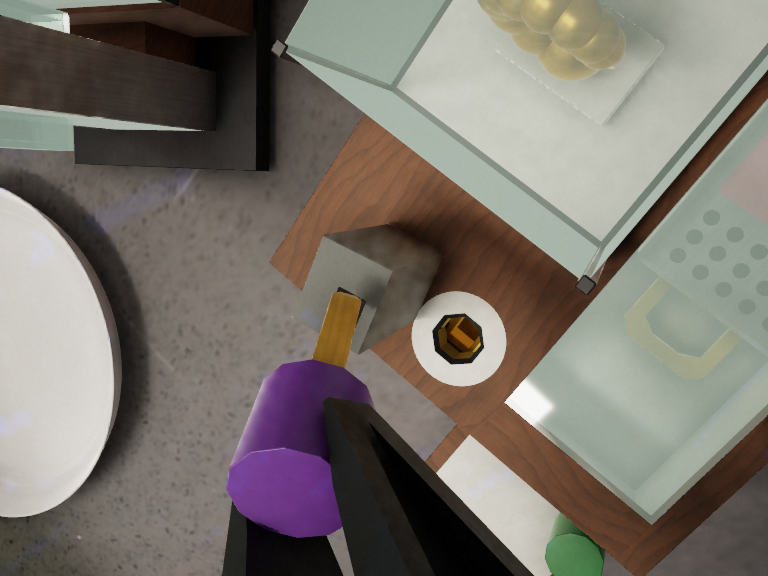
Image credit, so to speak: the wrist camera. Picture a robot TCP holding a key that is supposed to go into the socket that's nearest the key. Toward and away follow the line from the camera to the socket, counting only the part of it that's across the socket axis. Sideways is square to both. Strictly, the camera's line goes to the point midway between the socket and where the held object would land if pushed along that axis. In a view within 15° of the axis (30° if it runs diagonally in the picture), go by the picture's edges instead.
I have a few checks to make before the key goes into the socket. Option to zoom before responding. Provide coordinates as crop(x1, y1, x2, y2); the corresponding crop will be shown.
crop(260, 220, 440, 400)
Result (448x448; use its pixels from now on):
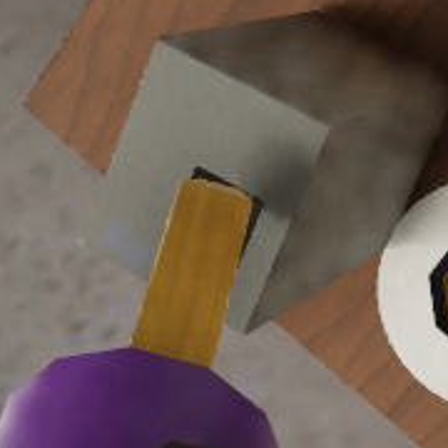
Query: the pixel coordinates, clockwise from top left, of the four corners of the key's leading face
(191, 169), (250, 185), (237, 232), (179, 217)
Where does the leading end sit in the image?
(214, 201)
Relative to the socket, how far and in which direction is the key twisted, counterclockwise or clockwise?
It's twisted 4° counterclockwise.
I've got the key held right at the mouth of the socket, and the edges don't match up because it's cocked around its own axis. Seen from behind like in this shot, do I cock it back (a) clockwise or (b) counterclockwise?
a
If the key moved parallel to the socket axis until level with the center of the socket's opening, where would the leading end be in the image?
(246, 188)
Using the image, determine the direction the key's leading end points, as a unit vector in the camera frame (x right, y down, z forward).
[0.11, -0.55, 0.83]
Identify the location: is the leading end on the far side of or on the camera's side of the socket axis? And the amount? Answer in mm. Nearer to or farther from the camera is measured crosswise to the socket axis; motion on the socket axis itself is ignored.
camera's side, 4.4 mm
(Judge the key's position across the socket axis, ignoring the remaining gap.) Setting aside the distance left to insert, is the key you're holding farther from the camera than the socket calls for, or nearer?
Nearer
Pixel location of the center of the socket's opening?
(215, 218)
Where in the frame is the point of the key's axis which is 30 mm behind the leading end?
(154, 414)
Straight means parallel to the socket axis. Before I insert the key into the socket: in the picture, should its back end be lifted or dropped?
Lifted
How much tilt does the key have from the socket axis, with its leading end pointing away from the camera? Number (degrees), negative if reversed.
+1
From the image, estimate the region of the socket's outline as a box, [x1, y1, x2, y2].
[167, 165, 265, 272]
